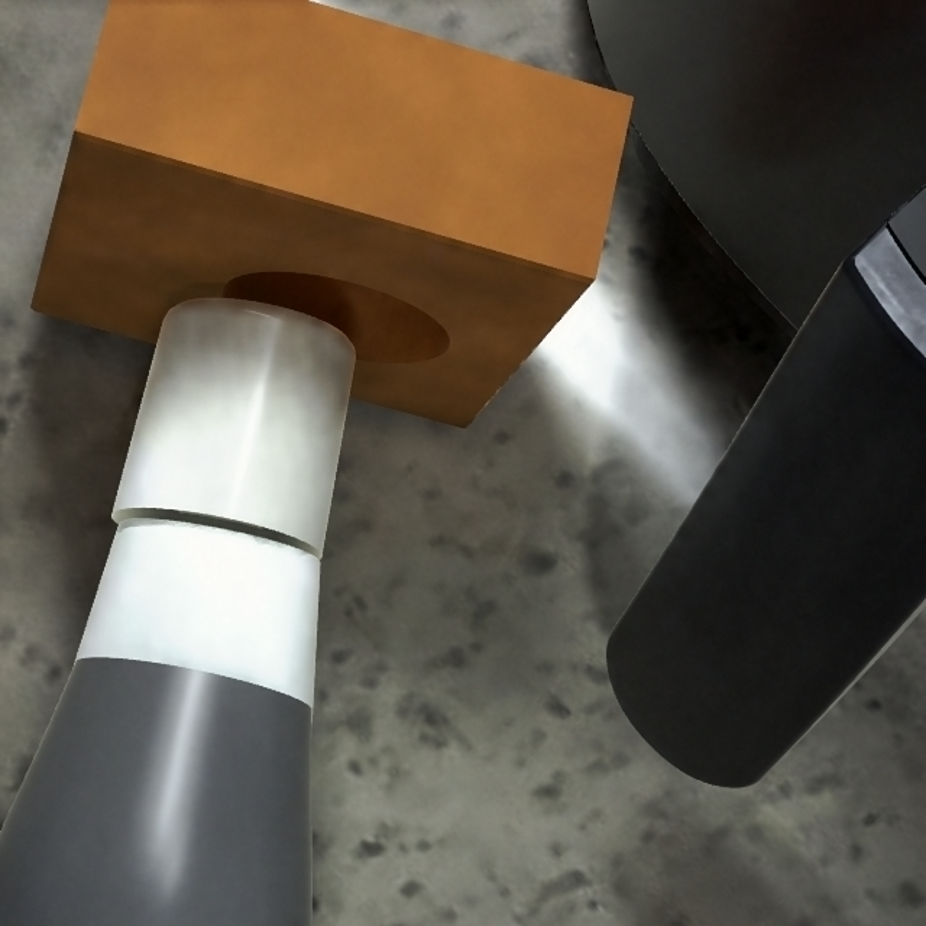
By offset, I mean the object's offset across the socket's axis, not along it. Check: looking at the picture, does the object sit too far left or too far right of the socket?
Too far left

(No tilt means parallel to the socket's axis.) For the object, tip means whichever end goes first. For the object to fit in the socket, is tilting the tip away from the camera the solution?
Yes

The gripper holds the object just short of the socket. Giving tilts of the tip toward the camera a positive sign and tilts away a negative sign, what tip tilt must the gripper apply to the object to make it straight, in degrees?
-4°

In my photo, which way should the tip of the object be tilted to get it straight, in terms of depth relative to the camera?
Away from the camera

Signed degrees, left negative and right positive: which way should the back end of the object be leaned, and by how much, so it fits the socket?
-3°

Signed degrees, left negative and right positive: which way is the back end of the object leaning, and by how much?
+3°
